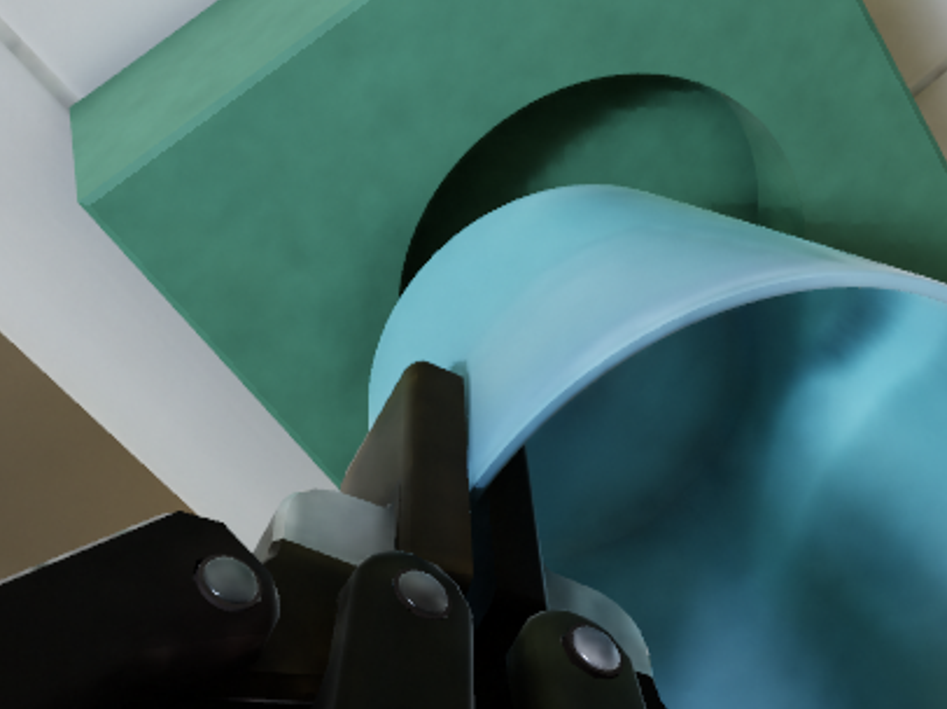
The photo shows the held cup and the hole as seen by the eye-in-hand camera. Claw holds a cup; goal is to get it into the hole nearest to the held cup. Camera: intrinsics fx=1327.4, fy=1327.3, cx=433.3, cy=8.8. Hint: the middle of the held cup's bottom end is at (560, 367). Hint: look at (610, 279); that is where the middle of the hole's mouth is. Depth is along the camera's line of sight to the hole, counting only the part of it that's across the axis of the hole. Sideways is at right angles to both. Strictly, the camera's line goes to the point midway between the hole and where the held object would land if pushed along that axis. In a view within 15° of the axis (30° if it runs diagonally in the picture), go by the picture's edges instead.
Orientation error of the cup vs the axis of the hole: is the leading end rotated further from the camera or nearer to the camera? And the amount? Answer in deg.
further, 1 deg

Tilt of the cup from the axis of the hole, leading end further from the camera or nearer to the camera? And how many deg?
further, 1 deg

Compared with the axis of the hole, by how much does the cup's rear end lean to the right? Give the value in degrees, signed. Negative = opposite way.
2

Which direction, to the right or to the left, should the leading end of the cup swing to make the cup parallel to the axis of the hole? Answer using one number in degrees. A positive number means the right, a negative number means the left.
2
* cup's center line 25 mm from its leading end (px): (626, 452)
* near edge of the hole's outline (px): (495, 125)
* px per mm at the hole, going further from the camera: 4.6
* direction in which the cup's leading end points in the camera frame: [-0.30, -0.25, 0.92]
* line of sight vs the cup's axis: 38 deg
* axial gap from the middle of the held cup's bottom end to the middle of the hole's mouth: 0.0151 m
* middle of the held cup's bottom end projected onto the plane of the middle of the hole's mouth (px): (528, 321)
